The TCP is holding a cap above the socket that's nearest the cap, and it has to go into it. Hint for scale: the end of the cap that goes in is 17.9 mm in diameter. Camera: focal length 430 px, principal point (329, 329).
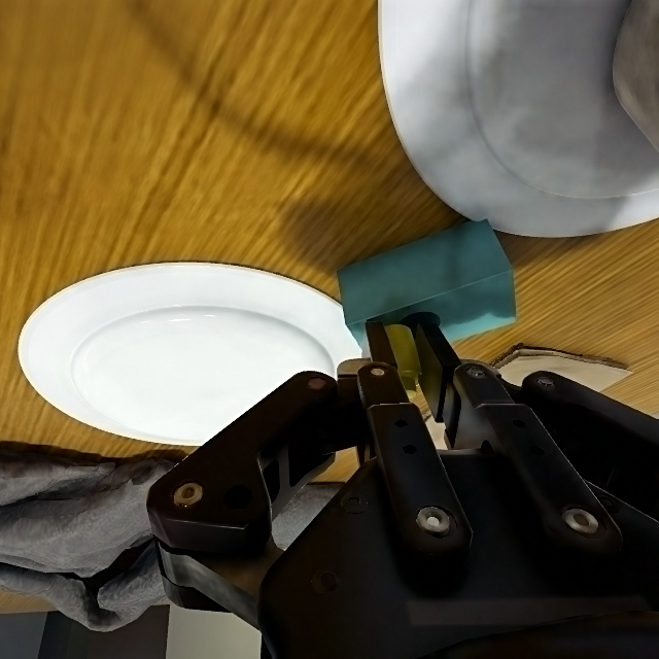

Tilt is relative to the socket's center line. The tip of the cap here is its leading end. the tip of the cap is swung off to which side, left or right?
right

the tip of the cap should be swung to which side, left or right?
left

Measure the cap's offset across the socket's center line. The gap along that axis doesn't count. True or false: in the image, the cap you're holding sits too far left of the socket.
True

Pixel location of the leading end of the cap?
(392, 334)

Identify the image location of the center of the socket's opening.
(418, 325)

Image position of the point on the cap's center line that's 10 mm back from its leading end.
(396, 355)

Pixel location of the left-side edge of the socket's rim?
(396, 331)

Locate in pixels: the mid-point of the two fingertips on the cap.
(397, 343)

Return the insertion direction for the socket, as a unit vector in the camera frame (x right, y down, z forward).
[-0.11, -0.80, 0.59]

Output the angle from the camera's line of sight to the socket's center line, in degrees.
56

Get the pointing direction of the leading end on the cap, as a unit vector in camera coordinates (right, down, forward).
[-0.08, -0.84, 0.53]

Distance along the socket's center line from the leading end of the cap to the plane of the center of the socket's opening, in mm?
3 mm

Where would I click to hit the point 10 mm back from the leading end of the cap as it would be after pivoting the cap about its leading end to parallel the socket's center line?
(397, 354)

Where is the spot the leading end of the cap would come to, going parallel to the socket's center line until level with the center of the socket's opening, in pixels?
(391, 328)
